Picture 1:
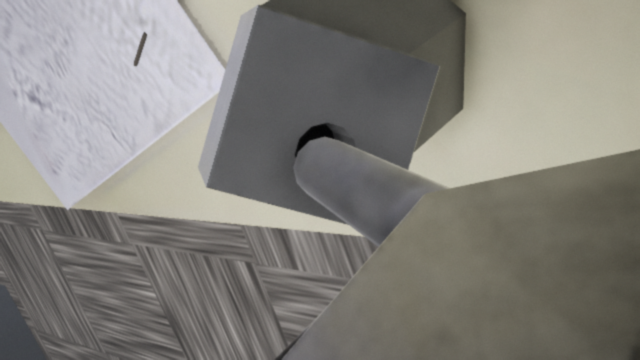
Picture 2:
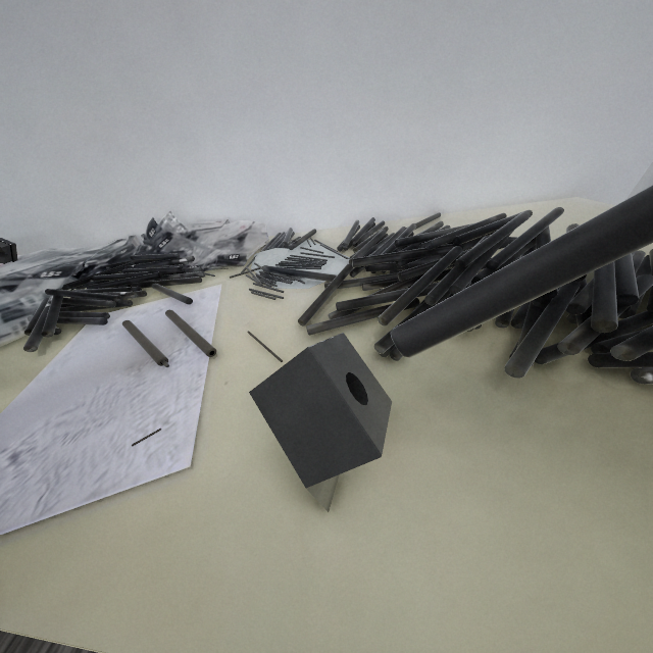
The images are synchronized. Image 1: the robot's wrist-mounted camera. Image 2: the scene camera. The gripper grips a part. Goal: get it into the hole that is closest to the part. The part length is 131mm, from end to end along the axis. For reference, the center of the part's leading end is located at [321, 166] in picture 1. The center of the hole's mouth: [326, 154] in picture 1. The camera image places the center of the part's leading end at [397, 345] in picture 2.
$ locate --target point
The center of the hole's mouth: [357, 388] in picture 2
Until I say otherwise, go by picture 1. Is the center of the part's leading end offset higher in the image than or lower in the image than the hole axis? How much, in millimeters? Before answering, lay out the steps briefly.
Leading end at [321, 166], hole at [326, 154]
Gap along the axis ≈ 21.8 mm
Pushed straight in, it lands at [299, 153]
Its miss has a component of 2.5 px up in the image
Scale that way ≈ 4.73 px/mm
Offset = 2.5 / 4.73 = 0.5 mm
Answer: 0.5 mm higher

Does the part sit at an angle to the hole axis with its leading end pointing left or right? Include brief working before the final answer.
Leading end at [321, 166]
30 mm back along its center line: [380, 199]
If it were straight, that would be at [365, 192]
The difference has a component of 15.3 px right
At about 6.72 px/mm, that's 15.3 / 6.72 = 2.3 mm
Its rear end leans asin(2.3 / 30) = 4° that way, so its leading end points left
Answer: Left

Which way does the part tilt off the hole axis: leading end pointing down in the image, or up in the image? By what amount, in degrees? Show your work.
Leading end at [321, 166]
30 mm back along its center line: [380, 199]
If it were straight, that would be at [365, 192]
The difference has a component of 8.3 px down in the image
At about 6.87 px/mm, that's 8.3 / 6.87 = 1.2 mm
Its rear end leans asin(1.2 / 30) = 2° that way, so its leading end points up in the image
Answer: 2° up

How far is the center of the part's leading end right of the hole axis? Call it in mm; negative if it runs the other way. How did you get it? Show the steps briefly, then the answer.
Leading end at [321, 166], hole at [326, 154]
Gap along the axis ≈ 21.8 mm
Pushed straight in, it lands at [299, 153]
Its miss has a component of 27.3 px left
Scale that way ≈ 4.67 px/mm
Offset = 27.3 / 4.67 = 5.8 mm
Answer: -5.8
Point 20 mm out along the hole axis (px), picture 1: [349, 166]
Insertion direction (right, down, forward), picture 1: [-0.21, -0.14, 0.97]
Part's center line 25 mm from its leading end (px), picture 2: [474, 305]
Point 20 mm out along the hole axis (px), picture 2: [403, 361]
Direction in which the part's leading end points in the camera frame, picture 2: [-0.77, 0.50, 0.39]
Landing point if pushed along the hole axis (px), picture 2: [347, 376]
